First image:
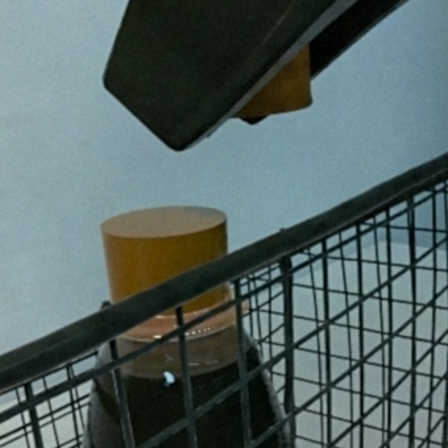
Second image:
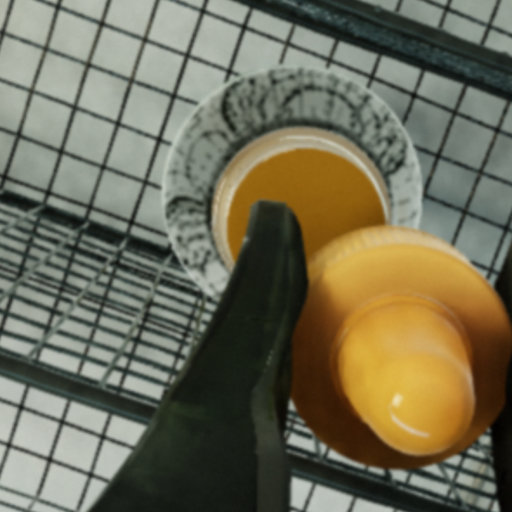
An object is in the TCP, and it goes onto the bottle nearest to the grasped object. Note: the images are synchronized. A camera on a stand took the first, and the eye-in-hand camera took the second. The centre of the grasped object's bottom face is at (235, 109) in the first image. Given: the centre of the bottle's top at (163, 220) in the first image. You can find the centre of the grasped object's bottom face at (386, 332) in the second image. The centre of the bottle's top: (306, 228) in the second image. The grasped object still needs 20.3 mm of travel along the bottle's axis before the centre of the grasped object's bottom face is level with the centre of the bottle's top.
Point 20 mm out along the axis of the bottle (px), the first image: (154, 119)
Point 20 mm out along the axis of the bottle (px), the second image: (312, 242)
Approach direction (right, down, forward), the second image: [0.00, -0.17, 0.99]
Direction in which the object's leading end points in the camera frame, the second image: [0.03, -0.17, 0.99]
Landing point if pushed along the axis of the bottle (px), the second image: (372, 308)
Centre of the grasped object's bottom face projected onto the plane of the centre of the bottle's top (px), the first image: (242, 208)
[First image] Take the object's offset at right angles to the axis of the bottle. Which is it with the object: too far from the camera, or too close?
Too far from the camera, 5.3 mm.
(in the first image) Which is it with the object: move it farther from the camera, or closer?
Move it closer to the camera, 5.3 mm.
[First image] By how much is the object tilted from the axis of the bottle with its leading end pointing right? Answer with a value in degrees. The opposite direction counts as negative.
0.5
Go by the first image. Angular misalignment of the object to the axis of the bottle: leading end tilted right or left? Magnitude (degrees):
Right, 0.5°
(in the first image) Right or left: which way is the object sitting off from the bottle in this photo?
right
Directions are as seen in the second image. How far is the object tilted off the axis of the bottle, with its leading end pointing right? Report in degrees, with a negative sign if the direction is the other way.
1.3
